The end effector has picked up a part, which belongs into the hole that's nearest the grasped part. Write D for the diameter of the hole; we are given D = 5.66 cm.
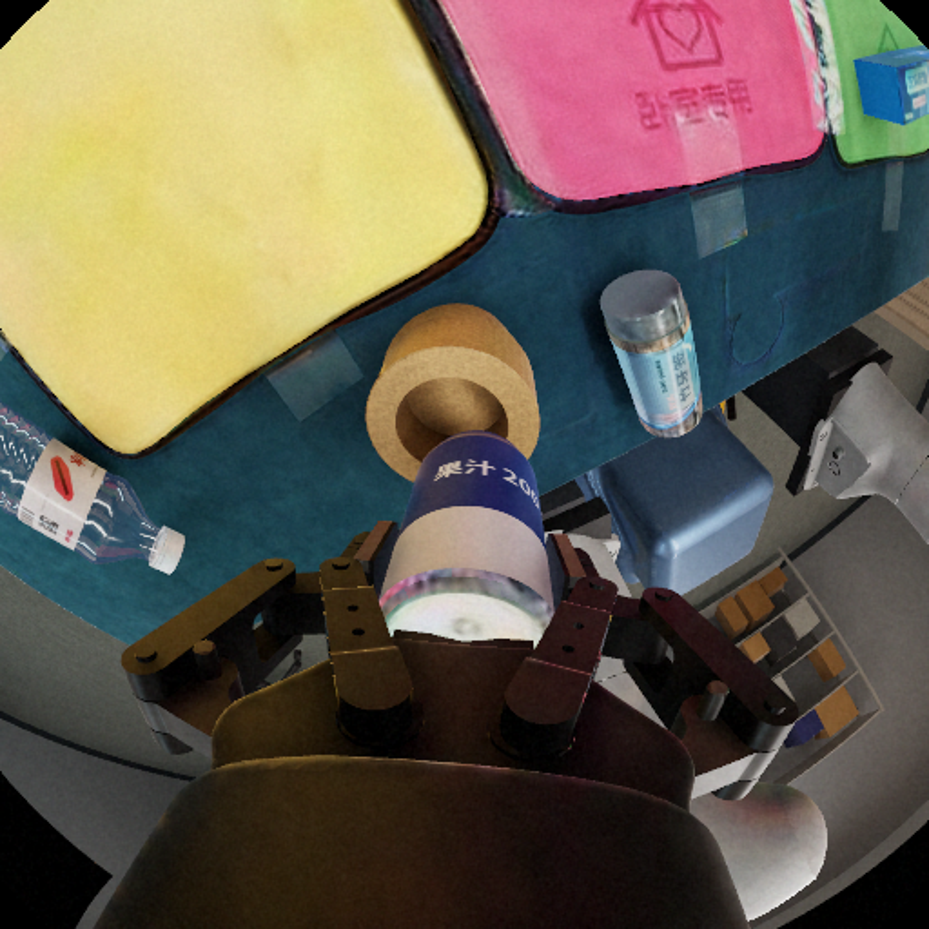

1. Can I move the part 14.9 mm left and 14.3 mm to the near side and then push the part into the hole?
Not yet. Swing the part's tail end 10° to the far side, pivoting on its leading end. Then make that move, and guide it straight in.
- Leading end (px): (476, 476)
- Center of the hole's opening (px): (451, 427)
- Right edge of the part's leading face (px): (526, 482)
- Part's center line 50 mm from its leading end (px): (471, 542)
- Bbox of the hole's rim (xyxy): [395, 377, 508, 471]
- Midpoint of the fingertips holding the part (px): (470, 555)
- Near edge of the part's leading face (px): (482, 430)
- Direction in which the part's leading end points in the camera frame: [0.06, -0.48, 0.87]
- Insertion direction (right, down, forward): [0.06, -0.63, 0.77]
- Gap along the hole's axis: 18.3 mm
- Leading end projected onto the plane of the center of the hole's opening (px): (478, 453)
